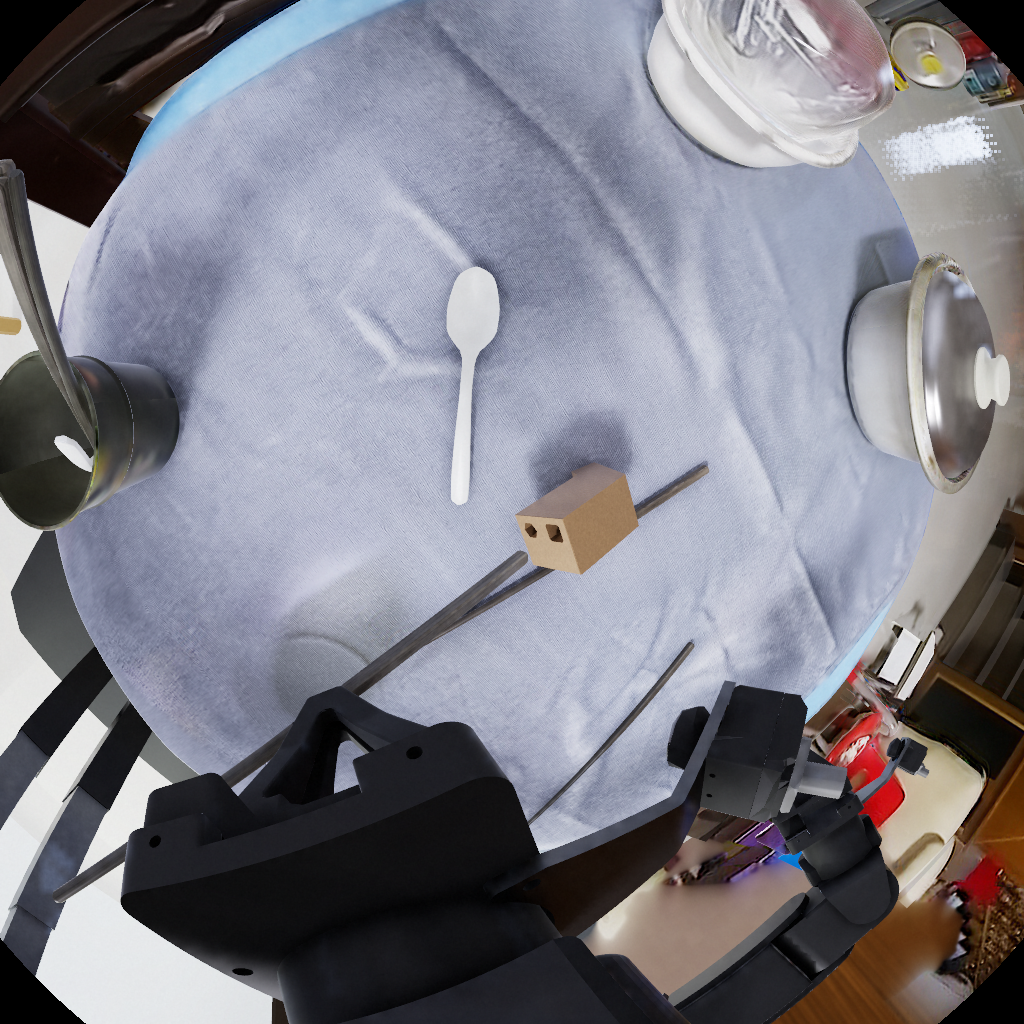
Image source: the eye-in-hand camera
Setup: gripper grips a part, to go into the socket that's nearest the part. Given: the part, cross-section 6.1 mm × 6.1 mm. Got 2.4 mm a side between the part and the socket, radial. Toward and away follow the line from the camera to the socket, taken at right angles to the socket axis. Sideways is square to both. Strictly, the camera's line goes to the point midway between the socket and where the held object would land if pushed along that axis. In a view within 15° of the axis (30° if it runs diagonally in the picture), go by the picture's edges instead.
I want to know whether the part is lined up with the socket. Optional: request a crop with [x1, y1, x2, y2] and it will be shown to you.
[480, 490, 610, 620]
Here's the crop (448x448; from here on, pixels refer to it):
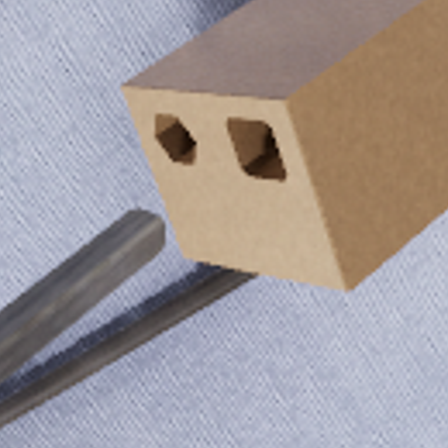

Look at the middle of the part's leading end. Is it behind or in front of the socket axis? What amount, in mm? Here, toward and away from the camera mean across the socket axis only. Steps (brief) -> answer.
Leading end at (153, 224), socket at (256, 149)
Gap along the axis ≈ 26.9 mm
Pushed straight in, it lands at (277, 135)
Its miss has a component of 24.9 px toward the viewer
Scale that way ≈ 3.75 px/mm
Offset = 24.9 / 3.75 = 6.6 mm
Answer: In front, 6.6 mm

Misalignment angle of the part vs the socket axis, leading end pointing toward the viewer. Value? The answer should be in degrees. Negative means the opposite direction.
-12
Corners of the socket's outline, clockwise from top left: (222, 116), (269, 121), (290, 182), (243, 175)
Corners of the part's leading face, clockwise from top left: (136, 202), (168, 213), (170, 246), (138, 235)
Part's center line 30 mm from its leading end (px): (22, 329)
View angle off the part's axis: 47°
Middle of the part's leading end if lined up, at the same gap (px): (134, 236)
